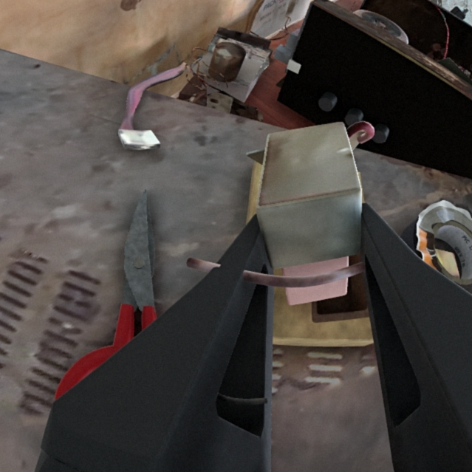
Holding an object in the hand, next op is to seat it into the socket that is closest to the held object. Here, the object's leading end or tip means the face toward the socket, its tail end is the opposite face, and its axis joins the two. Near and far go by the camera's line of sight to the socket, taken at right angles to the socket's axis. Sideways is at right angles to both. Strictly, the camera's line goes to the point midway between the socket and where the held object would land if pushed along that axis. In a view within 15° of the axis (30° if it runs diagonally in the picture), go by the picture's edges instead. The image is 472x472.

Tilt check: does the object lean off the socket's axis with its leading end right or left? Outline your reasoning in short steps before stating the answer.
Leading end at (316, 263)
30 mm back along its center line: (308, 206)
If it were straight, that would be at (350, 227)
The difference has a component of 44.6 px left
At about 3.07 px/mm, that's 44.6 / 3.07 = 14.5 mm
Its tail end leans asin(14.5 / 30) = 29° that way, so its leading end points right
Answer: Right
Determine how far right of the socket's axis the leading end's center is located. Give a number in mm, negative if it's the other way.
-9.5
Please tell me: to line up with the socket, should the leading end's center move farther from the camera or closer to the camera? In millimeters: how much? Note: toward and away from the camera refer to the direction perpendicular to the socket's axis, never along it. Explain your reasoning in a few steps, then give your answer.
Leading end at (316, 263), socket at (340, 271)
Gap along the axis ≈ 9.8 mm
Pushed straight in, it lands at (307, 271)
Its miss has a component of 24.2 px closer to the camera
Scale that way ≈ 2.03 px/mm
Offset = 24.2 / 2.03 = 11.9 mm
Answer: Farther, 11.9 mm
